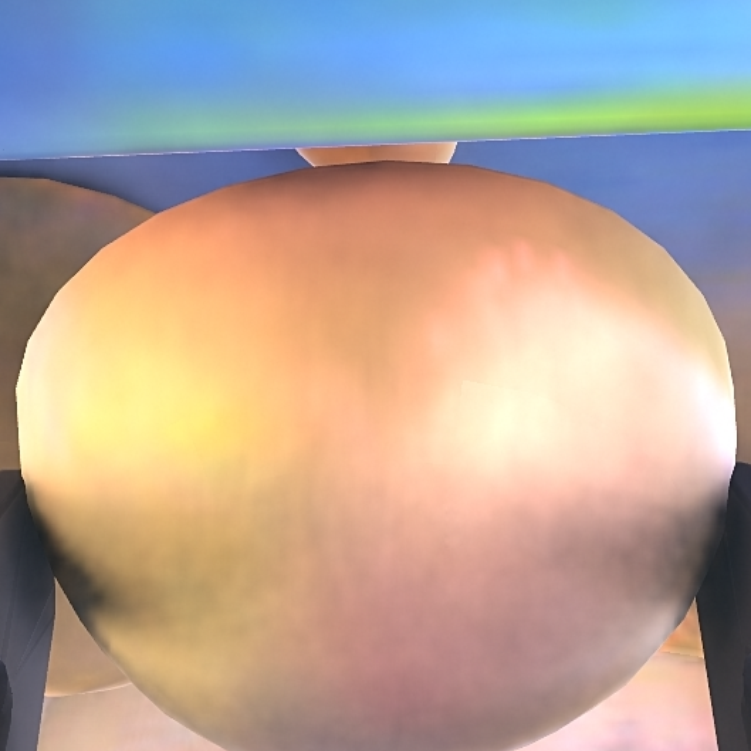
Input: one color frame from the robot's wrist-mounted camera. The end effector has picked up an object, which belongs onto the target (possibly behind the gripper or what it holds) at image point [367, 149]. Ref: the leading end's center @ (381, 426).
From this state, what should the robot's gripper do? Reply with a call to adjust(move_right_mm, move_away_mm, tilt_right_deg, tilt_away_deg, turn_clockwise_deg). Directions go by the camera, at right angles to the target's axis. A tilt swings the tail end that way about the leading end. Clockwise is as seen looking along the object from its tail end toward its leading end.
adjust(-0.3, 1.5, 1, -1, 0)
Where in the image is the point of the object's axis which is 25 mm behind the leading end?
(387, 718)
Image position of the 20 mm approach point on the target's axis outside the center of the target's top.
(372, 293)
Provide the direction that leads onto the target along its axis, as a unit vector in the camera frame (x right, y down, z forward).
[-0.04, -0.69, 0.73]
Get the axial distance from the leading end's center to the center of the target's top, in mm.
36 mm
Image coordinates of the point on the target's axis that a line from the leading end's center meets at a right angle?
(378, 438)
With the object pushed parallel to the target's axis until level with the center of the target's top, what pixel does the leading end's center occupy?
(369, 137)
